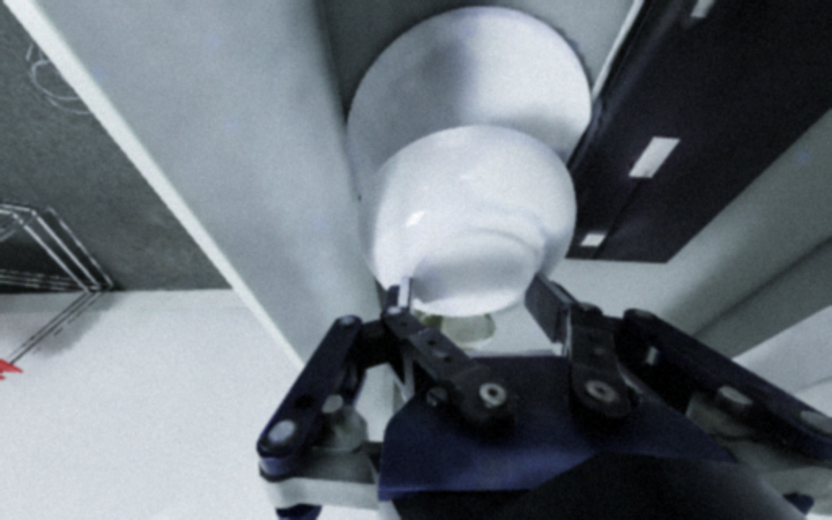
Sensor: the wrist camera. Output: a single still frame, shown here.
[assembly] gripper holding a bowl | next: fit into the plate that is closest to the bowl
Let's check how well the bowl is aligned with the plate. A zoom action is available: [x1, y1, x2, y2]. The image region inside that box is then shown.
[260, 0, 740, 480]
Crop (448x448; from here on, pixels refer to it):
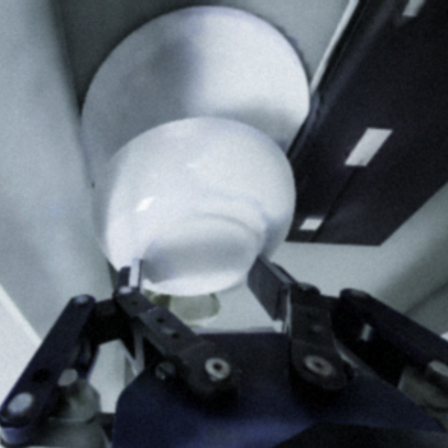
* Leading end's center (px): [189, 218]
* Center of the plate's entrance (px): [190, 151]
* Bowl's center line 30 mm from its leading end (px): [195, 251]
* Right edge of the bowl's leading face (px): [293, 193]
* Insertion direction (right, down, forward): [-0.01, -0.73, 0.69]
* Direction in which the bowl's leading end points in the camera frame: [-0.02, -0.72, 0.69]
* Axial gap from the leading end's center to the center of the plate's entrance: 51.6 mm
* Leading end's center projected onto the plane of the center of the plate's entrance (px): [181, 176]

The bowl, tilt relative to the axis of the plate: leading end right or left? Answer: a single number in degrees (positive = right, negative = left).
-1

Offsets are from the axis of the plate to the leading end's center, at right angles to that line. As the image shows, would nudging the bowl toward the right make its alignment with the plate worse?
No

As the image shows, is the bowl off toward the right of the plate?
No

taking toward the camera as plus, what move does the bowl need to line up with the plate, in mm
+19.2 mm

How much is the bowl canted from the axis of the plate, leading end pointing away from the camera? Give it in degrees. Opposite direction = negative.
0
